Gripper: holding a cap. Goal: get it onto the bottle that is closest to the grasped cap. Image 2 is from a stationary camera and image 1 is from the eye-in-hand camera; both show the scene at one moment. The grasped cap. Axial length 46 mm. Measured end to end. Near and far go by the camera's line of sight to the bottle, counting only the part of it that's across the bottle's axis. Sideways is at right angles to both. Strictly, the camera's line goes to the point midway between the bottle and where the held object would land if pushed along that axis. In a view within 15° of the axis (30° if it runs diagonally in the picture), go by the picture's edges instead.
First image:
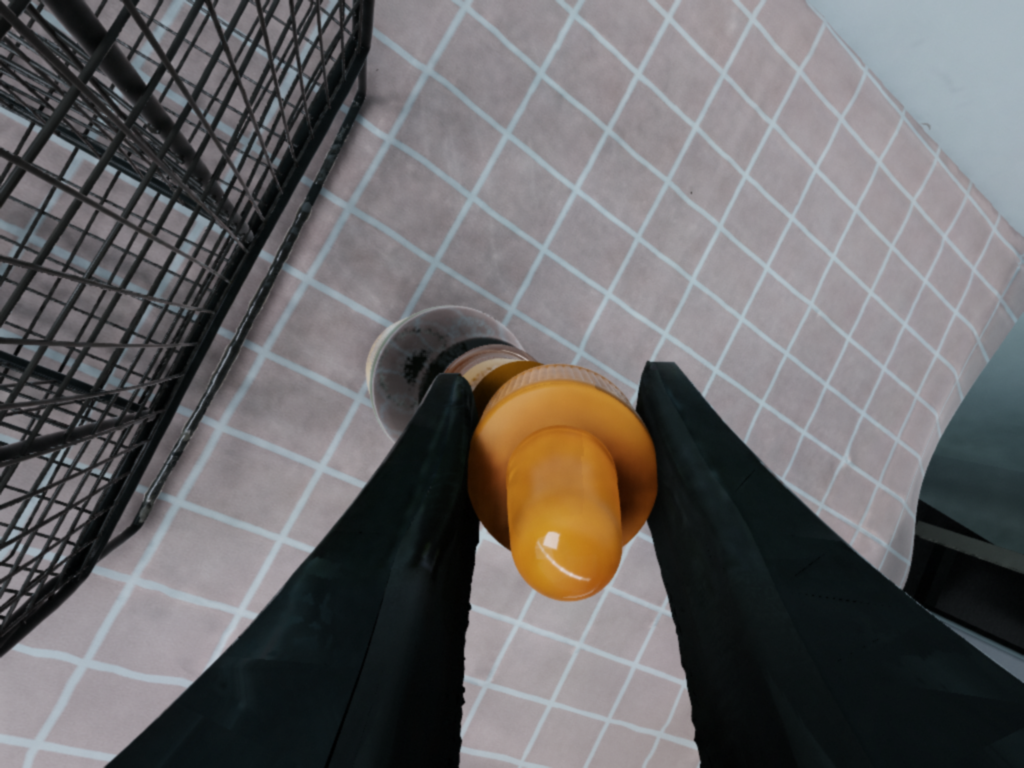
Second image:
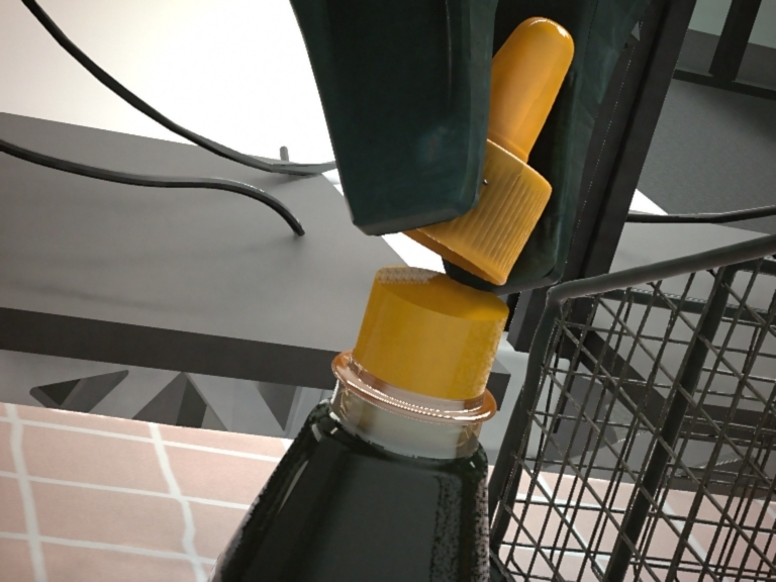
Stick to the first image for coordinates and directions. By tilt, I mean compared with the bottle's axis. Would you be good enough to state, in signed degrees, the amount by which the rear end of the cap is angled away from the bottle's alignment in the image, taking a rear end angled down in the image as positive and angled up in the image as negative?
+12°
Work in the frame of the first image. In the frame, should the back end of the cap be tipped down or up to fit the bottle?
up
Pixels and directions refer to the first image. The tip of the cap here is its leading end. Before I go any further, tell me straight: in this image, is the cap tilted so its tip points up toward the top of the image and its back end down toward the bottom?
Yes
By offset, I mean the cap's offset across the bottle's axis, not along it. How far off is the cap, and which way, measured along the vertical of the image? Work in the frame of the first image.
0.9 mm toward the bottom
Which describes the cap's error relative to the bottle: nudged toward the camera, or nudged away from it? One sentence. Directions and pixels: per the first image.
It's nudged away from the camera.
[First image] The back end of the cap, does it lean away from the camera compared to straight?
No
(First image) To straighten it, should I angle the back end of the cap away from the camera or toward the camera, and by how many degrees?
Away from the camera, 21 degrees
